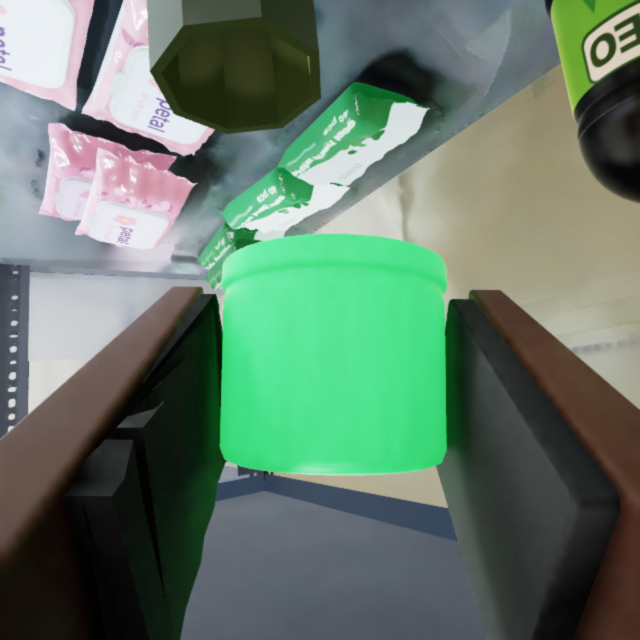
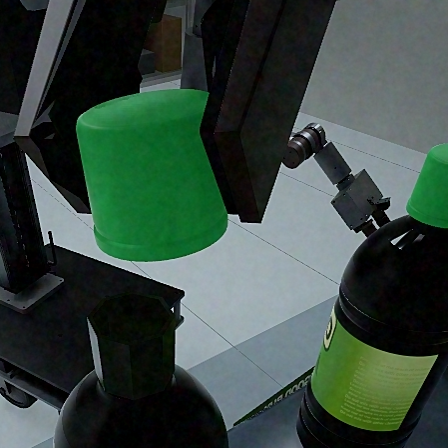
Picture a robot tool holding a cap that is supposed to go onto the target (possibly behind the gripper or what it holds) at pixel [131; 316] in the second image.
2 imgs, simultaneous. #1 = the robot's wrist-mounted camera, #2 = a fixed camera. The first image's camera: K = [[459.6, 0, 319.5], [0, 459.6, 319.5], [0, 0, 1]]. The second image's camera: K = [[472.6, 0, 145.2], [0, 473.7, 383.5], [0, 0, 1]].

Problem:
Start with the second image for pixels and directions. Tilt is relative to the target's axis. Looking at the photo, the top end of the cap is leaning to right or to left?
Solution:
left
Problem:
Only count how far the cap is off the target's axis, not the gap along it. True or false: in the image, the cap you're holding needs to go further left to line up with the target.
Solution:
True
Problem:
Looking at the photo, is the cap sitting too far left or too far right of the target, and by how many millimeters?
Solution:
Too far right, 9 mm
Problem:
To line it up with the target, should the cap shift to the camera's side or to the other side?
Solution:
the other side
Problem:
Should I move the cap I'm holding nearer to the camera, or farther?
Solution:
I should move it farther.
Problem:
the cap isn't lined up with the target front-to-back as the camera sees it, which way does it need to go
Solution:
back, away from the camera
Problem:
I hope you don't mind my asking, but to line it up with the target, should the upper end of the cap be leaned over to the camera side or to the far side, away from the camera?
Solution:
Camera side
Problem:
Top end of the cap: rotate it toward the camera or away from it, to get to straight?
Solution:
Toward
